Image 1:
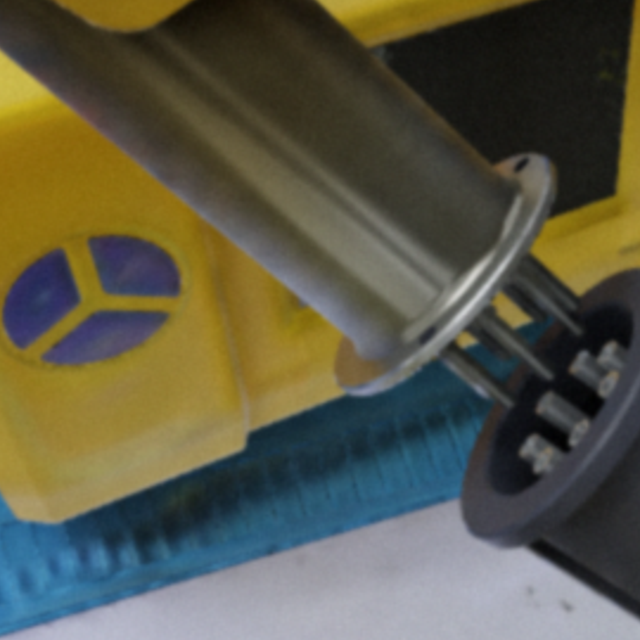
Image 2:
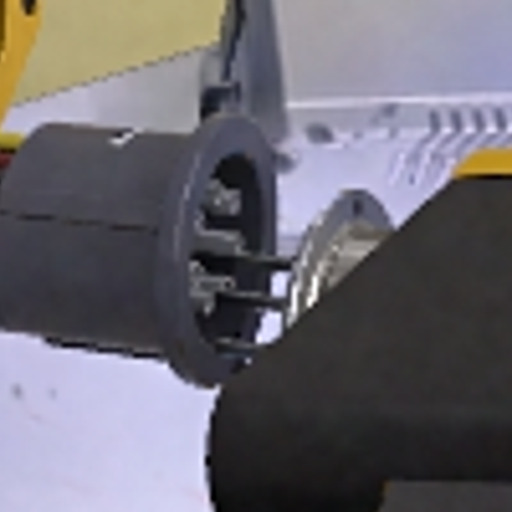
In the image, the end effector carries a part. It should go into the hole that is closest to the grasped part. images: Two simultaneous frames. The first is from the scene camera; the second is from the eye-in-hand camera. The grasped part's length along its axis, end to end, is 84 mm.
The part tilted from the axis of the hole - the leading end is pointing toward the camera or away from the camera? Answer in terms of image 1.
away

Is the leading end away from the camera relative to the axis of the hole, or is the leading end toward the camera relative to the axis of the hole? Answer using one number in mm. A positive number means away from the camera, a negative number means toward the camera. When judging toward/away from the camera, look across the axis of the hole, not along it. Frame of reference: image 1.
6

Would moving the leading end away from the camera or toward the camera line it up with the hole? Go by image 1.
toward

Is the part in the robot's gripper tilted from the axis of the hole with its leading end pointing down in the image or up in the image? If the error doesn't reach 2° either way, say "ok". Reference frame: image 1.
down
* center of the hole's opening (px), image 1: (556, 396)
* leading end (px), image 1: (540, 356)
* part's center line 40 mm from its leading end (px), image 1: (219, 73)
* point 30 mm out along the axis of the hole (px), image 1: (288, 211)
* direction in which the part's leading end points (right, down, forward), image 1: [0.67, 0.63, 0.40]
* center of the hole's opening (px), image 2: (230, 248)
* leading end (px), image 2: (240, 311)
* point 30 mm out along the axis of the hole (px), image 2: (489, 279)
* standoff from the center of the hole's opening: 1 mm
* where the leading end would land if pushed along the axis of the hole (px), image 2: (228, 310)
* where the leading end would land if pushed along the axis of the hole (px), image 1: (551, 364)
